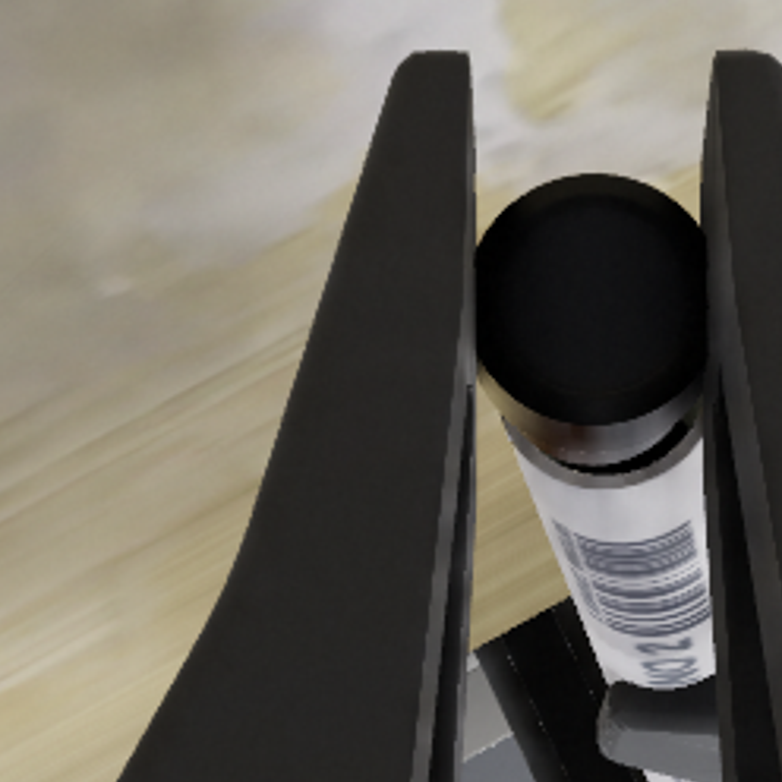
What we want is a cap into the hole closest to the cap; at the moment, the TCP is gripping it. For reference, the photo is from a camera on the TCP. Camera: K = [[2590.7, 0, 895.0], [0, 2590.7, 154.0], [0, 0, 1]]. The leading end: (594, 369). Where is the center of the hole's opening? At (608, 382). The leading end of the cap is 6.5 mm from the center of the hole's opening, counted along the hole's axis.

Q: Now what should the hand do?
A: Tilt the cap's back end 3 degrees to the left and 13 degrees further from the camera, pivoting on its leading end. Shift the cap 1 mm to the right and 1 mm further from the camera. Then slide it straight in.
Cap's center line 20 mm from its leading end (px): (594, 309)
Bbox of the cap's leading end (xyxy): [496, 273, 692, 466]
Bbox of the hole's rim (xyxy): [513, 293, 704, 474]
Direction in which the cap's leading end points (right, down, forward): [-0.11, 0.24, 0.96]
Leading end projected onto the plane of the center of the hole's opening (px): (605, 406)
